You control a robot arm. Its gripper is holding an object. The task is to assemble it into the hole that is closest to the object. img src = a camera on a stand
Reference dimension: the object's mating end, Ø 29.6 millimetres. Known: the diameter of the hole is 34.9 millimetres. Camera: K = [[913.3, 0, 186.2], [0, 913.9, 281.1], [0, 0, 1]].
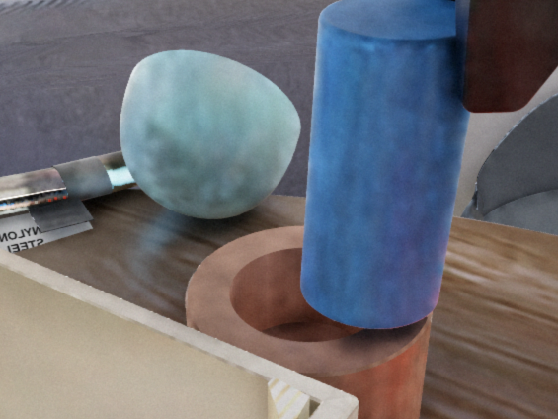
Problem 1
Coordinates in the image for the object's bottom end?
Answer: (368, 291)
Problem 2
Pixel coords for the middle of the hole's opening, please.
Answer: (307, 291)
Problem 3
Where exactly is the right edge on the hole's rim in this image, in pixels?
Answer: (386, 295)
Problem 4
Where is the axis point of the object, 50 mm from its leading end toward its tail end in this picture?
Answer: (393, 67)
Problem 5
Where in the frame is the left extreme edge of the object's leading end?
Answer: (299, 285)
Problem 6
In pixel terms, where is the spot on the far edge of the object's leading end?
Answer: (368, 256)
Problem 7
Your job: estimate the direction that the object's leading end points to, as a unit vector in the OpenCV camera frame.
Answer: [0.01, 0.84, 0.54]
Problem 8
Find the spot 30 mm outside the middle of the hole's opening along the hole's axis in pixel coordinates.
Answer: (309, 175)
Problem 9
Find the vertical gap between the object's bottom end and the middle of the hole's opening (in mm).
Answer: 4 mm
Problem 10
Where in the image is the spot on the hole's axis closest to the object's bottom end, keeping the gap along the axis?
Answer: (307, 277)
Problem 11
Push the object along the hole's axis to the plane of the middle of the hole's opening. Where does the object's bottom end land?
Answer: (367, 305)
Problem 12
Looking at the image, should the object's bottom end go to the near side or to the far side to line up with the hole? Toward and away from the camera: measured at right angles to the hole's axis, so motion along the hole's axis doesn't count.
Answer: Far side
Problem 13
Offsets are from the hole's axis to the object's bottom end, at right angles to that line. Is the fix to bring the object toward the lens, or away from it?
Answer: Away from the lens, 4 mm.
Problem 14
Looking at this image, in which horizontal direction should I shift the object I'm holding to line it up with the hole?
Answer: To the left.
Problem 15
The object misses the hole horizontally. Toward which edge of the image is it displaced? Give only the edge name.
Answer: right
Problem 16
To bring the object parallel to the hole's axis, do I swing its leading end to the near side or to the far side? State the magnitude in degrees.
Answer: Far side, 4°
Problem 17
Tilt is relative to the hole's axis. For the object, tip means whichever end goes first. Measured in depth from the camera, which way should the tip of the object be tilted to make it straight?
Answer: Away from the camera
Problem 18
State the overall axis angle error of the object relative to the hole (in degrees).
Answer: 5°
